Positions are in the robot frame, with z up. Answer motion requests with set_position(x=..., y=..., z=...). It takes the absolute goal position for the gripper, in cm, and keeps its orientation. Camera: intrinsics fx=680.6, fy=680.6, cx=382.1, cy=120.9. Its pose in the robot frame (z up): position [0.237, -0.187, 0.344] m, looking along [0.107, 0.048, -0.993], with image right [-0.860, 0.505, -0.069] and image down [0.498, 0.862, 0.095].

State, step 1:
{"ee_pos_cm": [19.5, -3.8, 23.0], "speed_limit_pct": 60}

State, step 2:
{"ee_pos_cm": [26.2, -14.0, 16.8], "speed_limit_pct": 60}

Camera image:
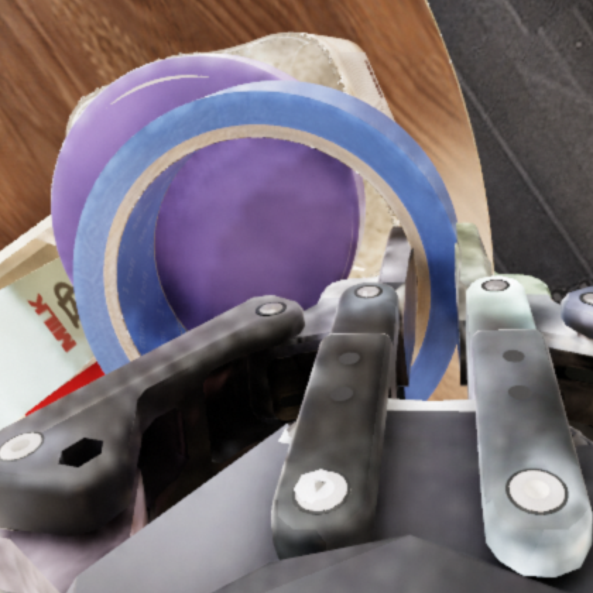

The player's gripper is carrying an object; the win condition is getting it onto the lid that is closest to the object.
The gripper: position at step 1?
[19.5, -3.8, 23.0]
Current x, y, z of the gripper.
[26.2, -14.0, 16.8]
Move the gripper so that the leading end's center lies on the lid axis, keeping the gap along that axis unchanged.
set_position(x=28.0, y=-16.1, z=16.8)
